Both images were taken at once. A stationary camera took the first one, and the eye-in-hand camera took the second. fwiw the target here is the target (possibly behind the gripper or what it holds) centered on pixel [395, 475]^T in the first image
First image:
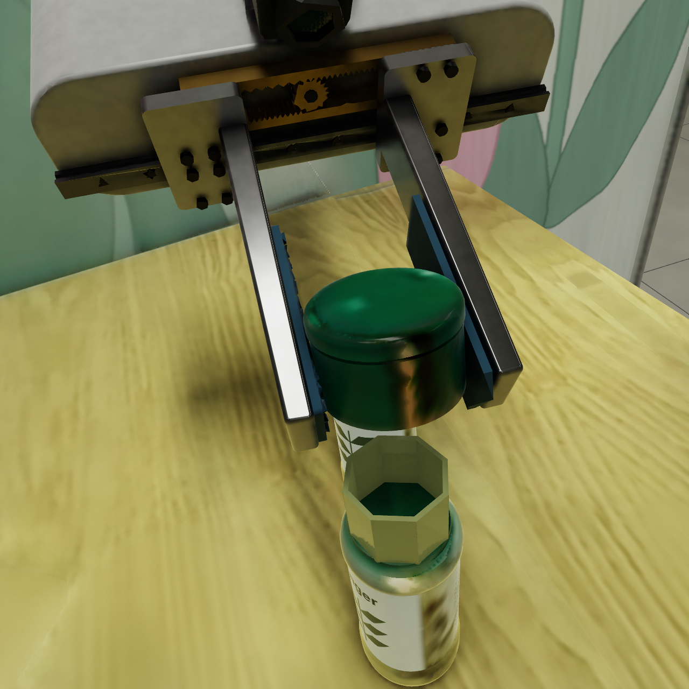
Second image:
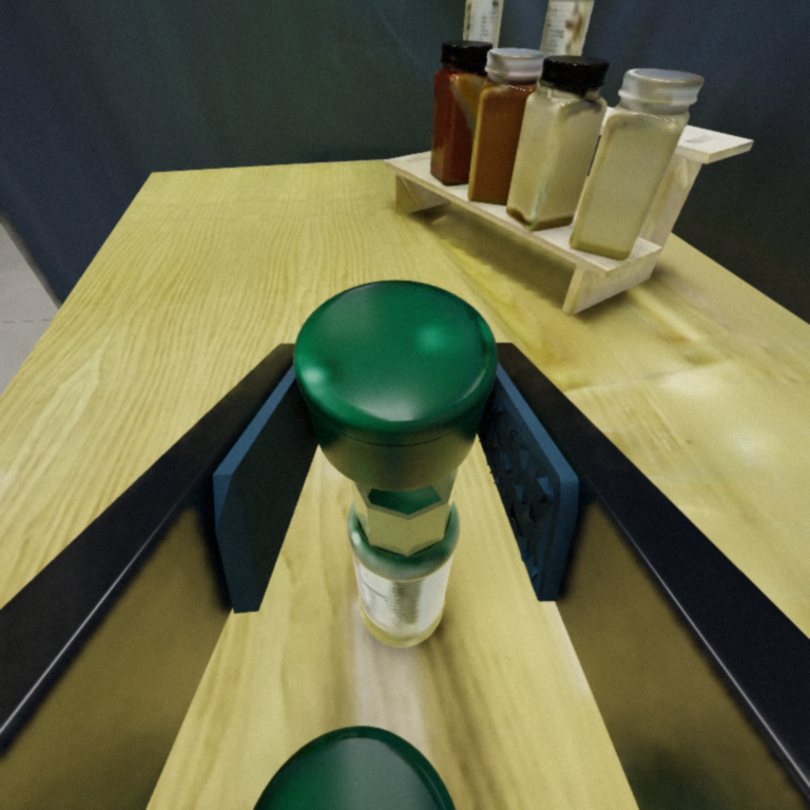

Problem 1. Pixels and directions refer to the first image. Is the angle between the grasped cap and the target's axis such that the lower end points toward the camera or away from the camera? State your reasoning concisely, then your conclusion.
If it were straight, the grasped cap would be seen about 46° from end-on
It's seen about 54° from end-on
Its top leans 54 - 46 = 8° away from the camera, so its lower end points toward the camera
Answer: toward
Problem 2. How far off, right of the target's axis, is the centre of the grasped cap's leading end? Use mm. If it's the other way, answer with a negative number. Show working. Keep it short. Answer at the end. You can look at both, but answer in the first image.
Lower end at (392, 385), target at (395, 475)
Gap along the axis ≈ 27.1 mm
Pushed straight on, it lands at (397, 457)
Its miss has a component of 4.0 px right
Scale that way ≈ 3.8 px/mm
Offset = 4.0 / 3.8 = 1.1 mm
Answer: +1.1
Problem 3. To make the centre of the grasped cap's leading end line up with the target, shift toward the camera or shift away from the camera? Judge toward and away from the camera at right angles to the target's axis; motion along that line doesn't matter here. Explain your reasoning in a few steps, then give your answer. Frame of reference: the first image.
The first image: lower end at (392, 385), target at (395, 475)
The second image: lower end at (396, 417), target at (405, 471)
Let g be the gap along the axis, d the offset away from the first image's camera, and s the offset to the right in the first image
s ≈ 1.0 mm
In the first image it looks 20.9 mm out along the axis: 0.6 g + 0.8 d = 20.9
In the second image it looks 11.3 mm out along the axis: 0.58 g - 0.8 d + 0.15 s = 11.3
Solving: g = 27.2 mm, d = 5.8 mm
Answer: toward
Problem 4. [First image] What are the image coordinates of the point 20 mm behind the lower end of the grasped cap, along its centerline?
(383, 311)
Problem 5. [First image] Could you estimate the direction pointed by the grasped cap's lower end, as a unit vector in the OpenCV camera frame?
[0.14, 0.85, 0.51]
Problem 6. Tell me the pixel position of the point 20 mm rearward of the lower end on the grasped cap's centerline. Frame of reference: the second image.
(396, 353)
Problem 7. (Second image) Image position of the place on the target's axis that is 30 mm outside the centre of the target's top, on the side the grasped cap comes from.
(406, 390)
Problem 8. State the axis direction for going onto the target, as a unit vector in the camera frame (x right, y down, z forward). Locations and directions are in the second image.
[-0.01, 0.70, 0.71]
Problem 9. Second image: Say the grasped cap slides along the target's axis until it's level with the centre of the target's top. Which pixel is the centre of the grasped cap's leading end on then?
(396, 488)
